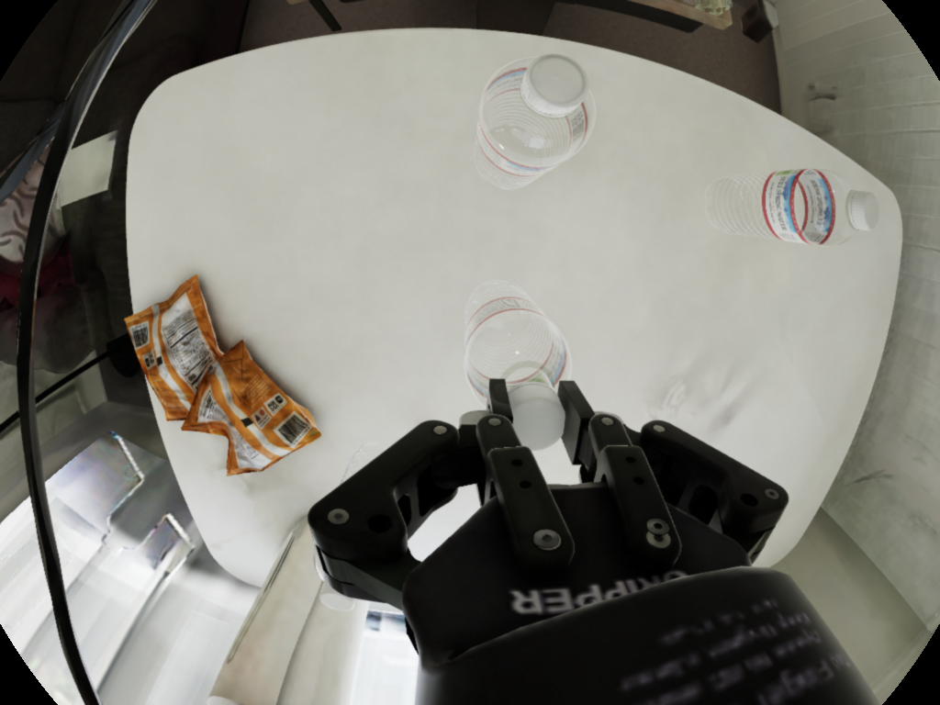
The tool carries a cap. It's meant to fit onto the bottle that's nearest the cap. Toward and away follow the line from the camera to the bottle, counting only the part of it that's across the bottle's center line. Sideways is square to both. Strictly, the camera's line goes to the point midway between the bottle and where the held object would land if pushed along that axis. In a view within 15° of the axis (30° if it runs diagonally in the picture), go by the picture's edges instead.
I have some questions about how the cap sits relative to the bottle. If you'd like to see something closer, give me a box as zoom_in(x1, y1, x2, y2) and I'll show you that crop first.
zoom_in(450, 340, 570, 460)
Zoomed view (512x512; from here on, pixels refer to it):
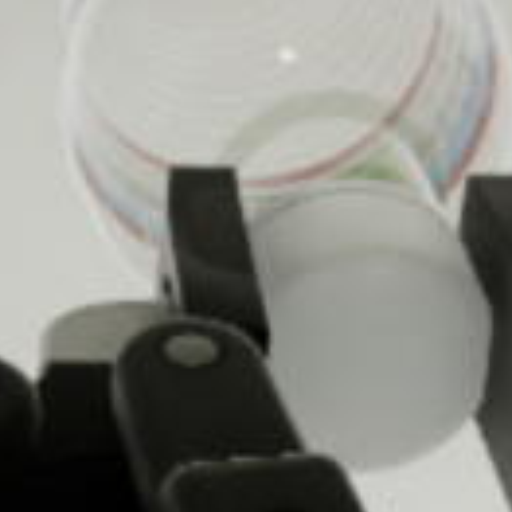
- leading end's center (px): (341, 298)
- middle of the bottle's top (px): (327, 211)
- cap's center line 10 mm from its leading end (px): (355, 344)
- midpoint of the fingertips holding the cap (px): (341, 249)
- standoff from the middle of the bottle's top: 22 mm
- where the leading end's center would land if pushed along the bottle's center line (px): (312, 214)
